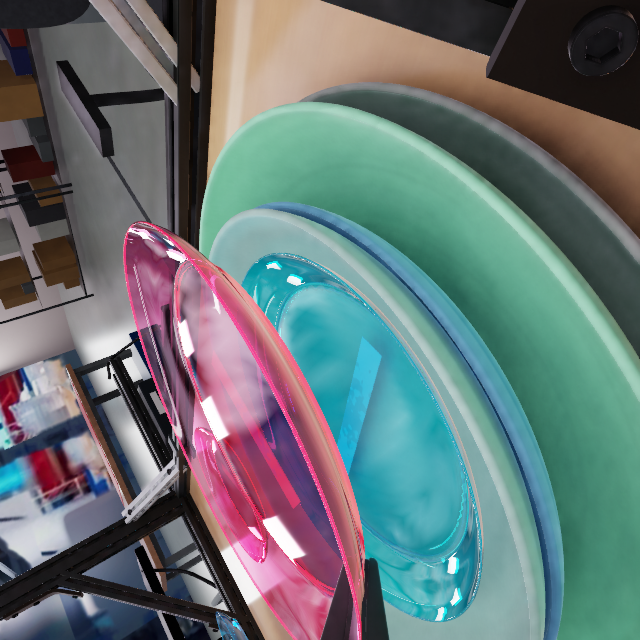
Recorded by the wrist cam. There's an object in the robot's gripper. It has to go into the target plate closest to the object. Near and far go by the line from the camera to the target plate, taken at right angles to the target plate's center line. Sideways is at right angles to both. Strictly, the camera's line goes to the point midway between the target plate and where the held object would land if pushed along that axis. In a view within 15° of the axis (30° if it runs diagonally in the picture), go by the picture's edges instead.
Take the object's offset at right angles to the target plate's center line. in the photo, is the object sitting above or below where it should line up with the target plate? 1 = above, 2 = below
1
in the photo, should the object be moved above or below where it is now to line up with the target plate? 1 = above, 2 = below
2
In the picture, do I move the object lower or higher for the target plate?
Move it lower in the picture.
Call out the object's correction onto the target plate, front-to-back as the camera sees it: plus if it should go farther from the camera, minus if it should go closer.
+18 mm
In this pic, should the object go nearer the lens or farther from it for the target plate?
Farther
